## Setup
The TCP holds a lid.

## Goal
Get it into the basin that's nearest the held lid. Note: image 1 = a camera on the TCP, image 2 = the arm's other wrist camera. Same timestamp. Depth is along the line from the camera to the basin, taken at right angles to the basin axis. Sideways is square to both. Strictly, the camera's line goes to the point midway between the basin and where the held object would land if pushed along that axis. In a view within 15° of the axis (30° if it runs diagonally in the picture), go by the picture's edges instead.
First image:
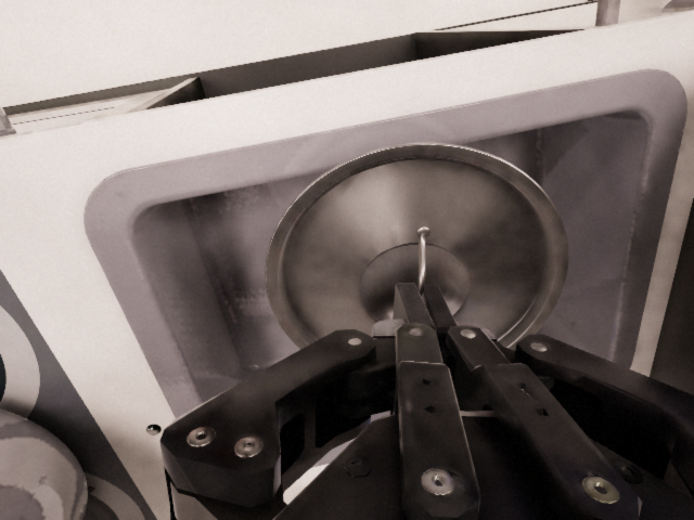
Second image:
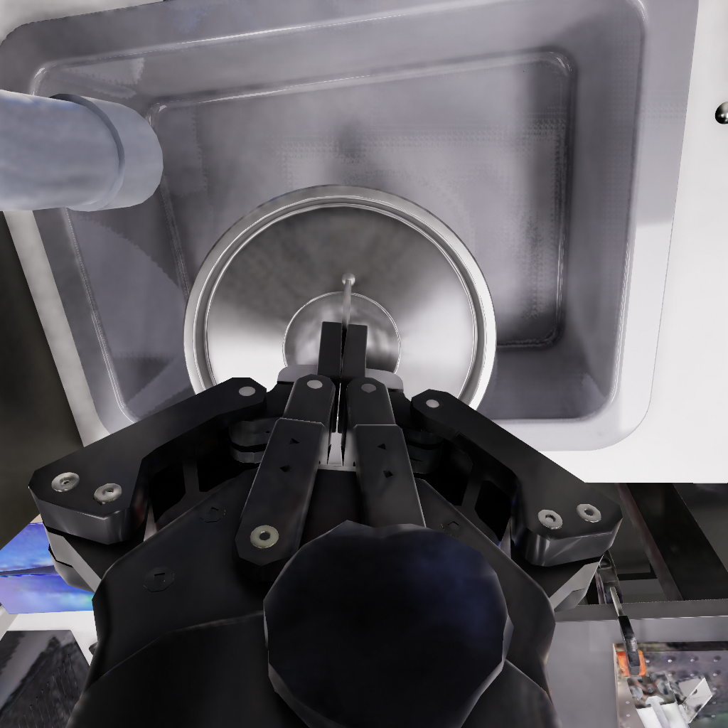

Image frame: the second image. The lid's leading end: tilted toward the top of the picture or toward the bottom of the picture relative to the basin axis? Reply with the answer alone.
Down

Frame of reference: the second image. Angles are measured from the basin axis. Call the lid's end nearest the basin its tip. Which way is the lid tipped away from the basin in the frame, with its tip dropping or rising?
dropping

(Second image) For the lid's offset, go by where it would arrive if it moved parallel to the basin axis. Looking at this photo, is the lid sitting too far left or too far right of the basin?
It's sitting too far right.

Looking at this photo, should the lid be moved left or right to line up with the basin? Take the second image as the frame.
It should be moved left.

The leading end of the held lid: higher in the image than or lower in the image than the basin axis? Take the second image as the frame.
Lower

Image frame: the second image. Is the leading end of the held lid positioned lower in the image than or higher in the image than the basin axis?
Lower

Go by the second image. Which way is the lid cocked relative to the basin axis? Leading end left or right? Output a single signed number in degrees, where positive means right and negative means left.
-10.8

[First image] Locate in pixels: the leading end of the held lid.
[411, 276]

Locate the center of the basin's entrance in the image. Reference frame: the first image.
[414, 312]

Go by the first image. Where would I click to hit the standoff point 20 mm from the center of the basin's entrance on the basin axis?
[427, 337]

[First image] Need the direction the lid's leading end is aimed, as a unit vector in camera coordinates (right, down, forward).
[0.02, -0.56, 0.83]

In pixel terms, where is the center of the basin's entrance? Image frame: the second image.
[330, 253]

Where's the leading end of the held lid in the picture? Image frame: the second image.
[341, 343]

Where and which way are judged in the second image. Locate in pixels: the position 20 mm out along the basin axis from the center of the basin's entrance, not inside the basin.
[319, 264]

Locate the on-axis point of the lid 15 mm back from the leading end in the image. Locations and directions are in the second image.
[341, 354]

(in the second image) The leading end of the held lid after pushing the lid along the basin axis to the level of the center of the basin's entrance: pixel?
[349, 329]

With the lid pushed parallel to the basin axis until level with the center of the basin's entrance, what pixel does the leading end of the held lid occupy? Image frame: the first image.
[400, 256]

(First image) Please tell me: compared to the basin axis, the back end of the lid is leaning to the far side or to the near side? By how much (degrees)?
Far side, 1.0 degrees
